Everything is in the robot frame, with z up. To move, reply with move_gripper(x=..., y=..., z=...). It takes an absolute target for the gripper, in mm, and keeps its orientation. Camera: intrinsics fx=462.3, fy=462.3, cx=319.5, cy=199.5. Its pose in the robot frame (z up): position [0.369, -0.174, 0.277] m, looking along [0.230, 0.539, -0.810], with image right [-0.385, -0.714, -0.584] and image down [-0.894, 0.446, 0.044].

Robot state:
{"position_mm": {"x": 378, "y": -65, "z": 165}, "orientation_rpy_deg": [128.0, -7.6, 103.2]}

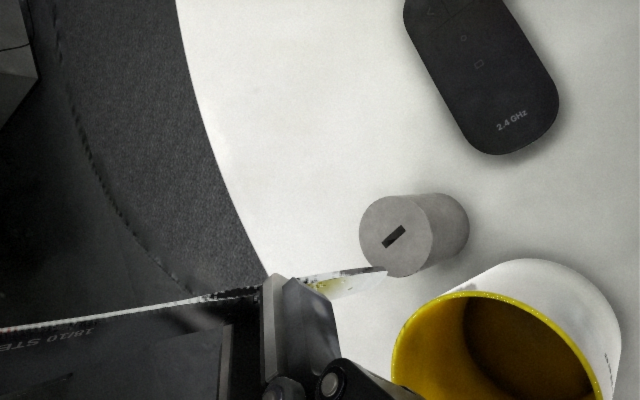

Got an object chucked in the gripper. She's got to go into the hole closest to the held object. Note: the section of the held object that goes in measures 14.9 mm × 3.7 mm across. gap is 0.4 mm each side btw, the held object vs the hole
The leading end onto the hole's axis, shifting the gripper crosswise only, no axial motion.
move_gripper(x=395, y=-73, z=165)
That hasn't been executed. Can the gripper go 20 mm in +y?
move_gripper(x=378, y=-45, z=165)
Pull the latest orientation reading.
[128.0, -7.6, 103.2]
